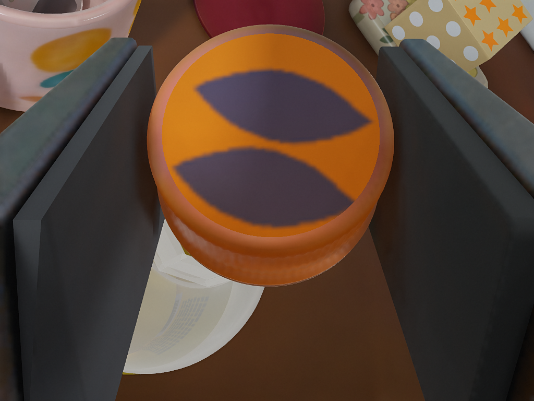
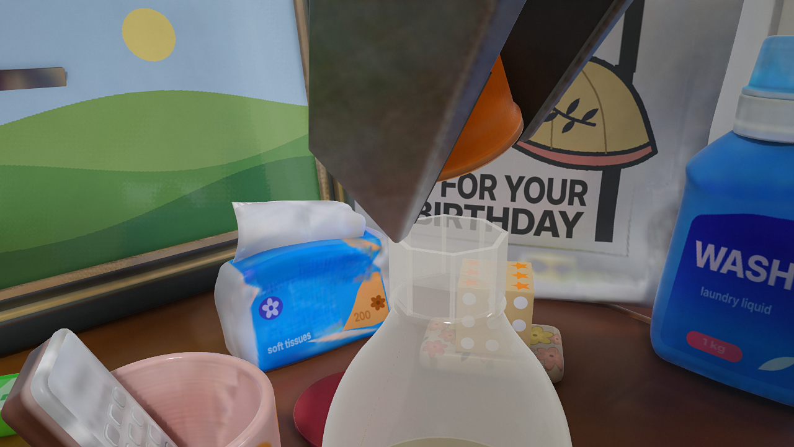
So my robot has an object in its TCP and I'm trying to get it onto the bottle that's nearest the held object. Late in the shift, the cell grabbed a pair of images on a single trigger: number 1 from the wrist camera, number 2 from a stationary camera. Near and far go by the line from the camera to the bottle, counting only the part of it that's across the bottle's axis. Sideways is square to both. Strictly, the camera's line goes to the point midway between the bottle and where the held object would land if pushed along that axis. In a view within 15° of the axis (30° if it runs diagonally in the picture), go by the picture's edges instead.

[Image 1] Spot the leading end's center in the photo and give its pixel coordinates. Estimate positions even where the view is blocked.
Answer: (268, 178)
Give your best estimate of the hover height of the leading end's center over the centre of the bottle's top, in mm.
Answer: 21 mm
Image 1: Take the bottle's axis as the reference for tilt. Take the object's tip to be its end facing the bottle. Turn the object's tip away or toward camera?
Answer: toward
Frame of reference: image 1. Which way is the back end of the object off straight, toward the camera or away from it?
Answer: Toward the camera, by 18°.
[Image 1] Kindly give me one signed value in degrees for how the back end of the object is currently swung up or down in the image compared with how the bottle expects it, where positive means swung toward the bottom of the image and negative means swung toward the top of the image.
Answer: -14°
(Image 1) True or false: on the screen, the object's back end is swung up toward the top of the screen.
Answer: True
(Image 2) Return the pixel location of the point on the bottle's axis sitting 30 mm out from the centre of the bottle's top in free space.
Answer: (451, 105)
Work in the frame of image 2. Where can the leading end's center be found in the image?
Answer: (448, 144)
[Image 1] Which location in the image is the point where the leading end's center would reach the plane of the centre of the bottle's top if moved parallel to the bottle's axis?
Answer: (222, 205)
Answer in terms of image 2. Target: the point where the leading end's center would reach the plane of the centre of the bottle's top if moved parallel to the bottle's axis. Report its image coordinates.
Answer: (446, 233)
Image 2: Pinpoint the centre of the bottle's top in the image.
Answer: (448, 232)
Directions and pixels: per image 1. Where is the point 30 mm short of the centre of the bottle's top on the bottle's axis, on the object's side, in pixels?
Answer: (298, 162)
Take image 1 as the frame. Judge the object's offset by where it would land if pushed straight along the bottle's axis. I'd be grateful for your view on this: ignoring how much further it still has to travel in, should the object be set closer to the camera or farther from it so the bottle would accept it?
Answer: farther
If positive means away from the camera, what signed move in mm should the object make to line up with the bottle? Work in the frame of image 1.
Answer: +1 mm
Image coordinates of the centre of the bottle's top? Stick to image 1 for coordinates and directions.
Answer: (227, 204)
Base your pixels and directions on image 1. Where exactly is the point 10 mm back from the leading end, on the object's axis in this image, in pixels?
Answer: (269, 157)
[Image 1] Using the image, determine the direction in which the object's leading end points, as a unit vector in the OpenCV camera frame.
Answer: [-0.02, 0.26, 0.96]
